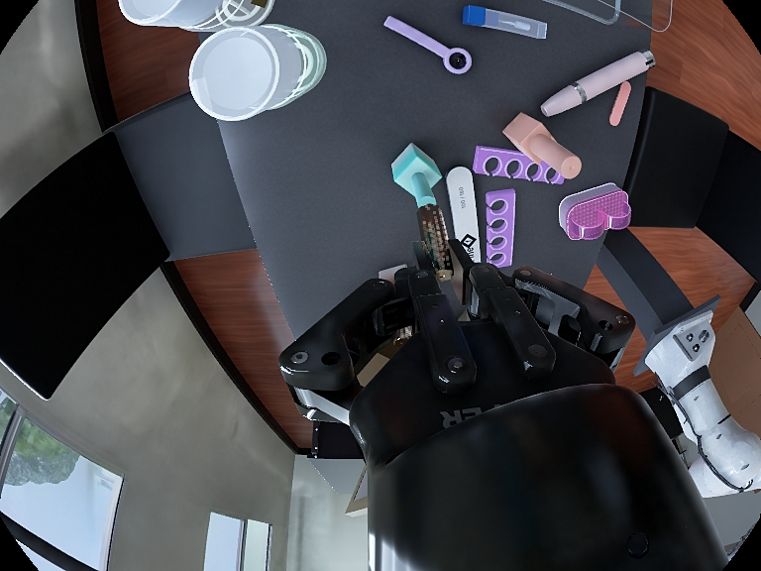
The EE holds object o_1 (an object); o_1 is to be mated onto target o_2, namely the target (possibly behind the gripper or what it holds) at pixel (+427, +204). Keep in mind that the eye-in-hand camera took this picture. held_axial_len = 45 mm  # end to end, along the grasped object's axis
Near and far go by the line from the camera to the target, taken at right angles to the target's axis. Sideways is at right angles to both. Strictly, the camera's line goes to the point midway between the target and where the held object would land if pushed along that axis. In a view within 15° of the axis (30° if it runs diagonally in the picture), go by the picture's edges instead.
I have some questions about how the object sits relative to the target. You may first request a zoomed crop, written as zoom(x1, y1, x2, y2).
zoom(370, 170, 480, 280)
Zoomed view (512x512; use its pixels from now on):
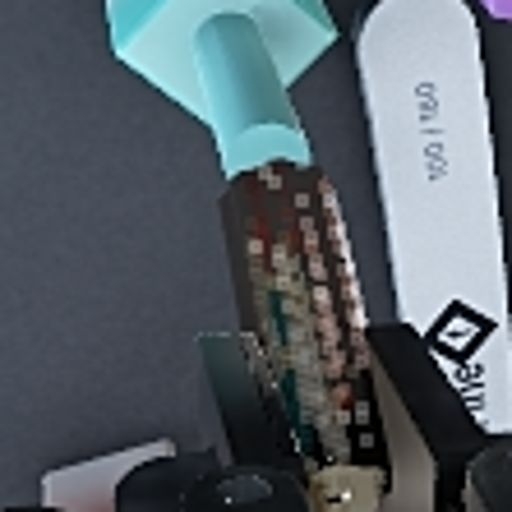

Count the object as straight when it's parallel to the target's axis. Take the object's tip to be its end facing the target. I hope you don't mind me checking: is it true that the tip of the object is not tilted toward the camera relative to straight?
No

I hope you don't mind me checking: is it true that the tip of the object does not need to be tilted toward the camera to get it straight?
Yes

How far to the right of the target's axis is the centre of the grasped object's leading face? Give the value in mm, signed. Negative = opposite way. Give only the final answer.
0

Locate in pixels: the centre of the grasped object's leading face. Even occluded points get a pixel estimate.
(276, 198)

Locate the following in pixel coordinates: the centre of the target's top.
(268, 162)

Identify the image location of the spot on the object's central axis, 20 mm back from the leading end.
(302, 319)

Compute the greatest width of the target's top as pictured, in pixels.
87 px

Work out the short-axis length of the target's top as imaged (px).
75 px

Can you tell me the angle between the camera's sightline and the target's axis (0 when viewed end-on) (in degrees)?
29 deg

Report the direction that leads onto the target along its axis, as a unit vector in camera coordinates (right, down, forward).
[-0.03, -0.68, 0.73]

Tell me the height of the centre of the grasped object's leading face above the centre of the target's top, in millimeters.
10 mm

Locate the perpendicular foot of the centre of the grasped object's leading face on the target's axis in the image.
(279, 197)

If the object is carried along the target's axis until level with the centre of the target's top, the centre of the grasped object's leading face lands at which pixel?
(265, 162)
